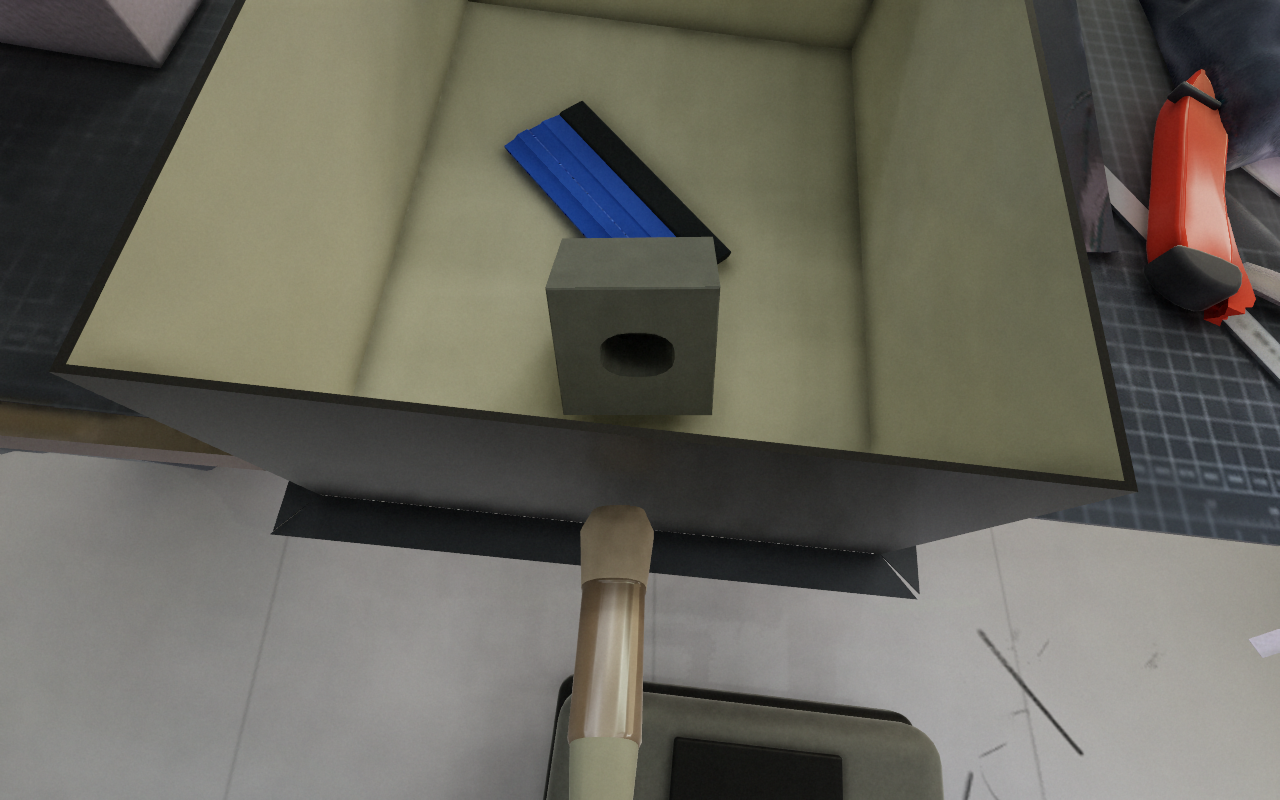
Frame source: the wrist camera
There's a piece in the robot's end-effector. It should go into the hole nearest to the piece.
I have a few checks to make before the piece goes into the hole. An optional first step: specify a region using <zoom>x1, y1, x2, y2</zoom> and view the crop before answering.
<zoom>310, 150, 960, 800</zoom>
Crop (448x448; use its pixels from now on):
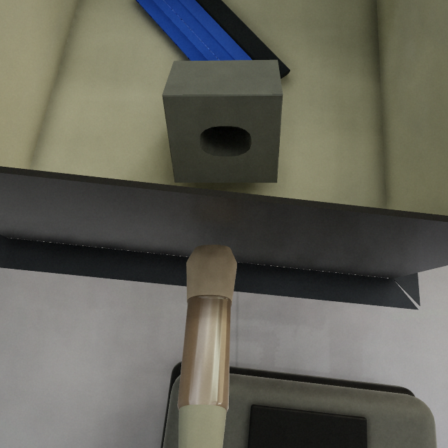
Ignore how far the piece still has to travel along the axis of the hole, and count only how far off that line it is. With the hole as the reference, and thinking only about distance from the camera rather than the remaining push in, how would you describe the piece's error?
Further from the camera than the target
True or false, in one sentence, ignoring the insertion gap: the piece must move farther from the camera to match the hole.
False, it must not move farther from the camera.
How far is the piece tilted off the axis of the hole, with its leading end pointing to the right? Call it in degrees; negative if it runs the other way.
-1.0
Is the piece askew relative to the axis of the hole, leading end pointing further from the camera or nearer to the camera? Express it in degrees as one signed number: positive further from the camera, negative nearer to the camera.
0.9
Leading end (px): (212, 250)
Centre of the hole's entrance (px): (225, 141)
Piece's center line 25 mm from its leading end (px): (208, 318)
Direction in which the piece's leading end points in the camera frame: [0.02, -0.62, 0.79]
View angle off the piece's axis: 49.0°
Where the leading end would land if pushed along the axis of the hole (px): (220, 153)
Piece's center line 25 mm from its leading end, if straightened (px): (206, 319)
